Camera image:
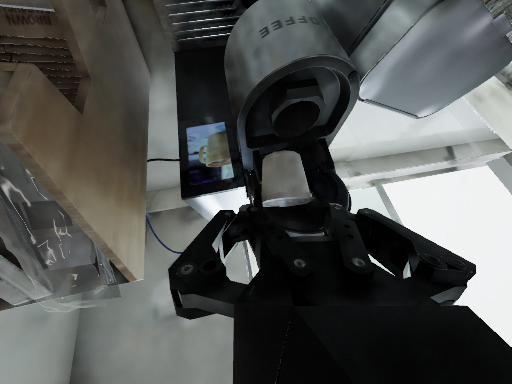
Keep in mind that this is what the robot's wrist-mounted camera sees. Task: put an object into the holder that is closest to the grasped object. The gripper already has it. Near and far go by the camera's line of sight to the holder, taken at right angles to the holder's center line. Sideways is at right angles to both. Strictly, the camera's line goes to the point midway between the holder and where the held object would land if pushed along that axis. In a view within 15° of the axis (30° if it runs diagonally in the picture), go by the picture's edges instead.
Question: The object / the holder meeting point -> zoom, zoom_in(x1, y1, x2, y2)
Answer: zoom_in(190, 80, 350, 240)
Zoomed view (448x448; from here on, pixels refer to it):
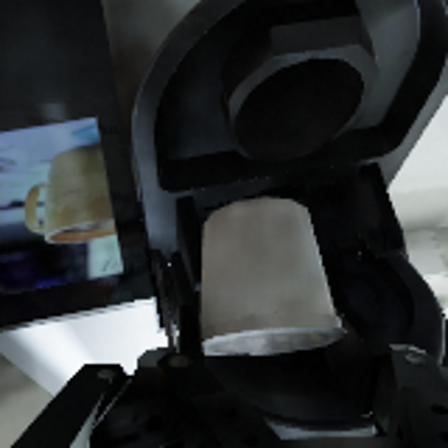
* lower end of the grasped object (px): [255, 220]
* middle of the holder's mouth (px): [297, 112]
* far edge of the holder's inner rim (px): [306, 150]
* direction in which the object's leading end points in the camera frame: [-0.07, -0.97, 0.23]
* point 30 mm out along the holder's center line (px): [324, 180]
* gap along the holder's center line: 32.4 mm
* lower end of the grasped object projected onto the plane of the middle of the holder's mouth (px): [233, 148]

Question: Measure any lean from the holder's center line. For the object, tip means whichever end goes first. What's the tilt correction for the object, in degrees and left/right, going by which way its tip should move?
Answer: 11° left

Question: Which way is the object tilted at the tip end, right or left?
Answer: Right

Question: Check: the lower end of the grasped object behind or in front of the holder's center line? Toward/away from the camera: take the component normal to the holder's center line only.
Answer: behind

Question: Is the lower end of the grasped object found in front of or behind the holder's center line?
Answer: behind

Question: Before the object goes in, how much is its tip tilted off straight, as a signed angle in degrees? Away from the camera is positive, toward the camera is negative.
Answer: -5°

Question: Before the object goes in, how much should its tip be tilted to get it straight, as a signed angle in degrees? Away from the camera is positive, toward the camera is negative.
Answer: +5°
